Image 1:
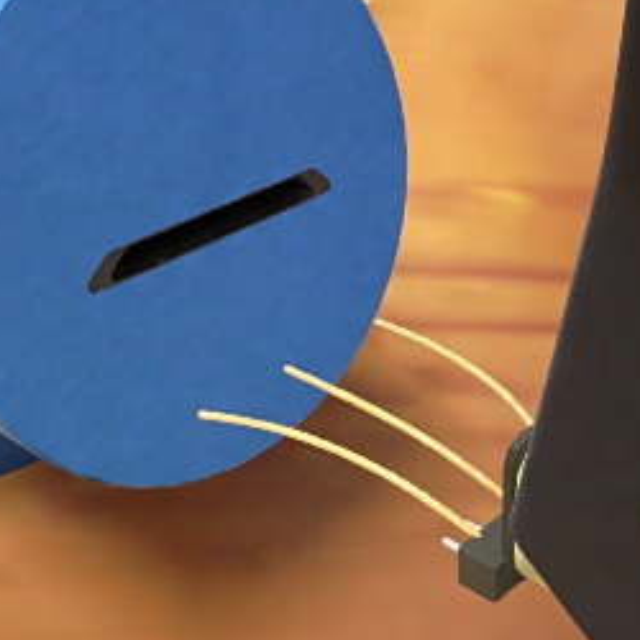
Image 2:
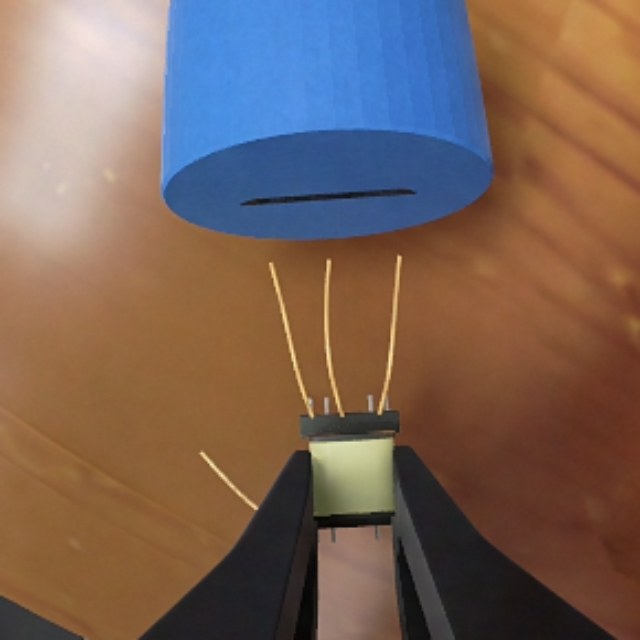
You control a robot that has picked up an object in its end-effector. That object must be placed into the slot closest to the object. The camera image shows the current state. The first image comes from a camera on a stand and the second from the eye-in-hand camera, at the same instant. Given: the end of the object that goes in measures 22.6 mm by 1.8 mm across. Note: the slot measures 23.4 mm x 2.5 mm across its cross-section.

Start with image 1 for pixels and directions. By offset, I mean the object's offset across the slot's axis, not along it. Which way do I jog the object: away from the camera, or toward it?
toward
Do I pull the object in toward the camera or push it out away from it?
Pull it in toward the camera, 7.9 mm.
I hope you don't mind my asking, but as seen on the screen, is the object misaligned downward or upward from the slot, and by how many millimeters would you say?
Downward, 9.3 mm
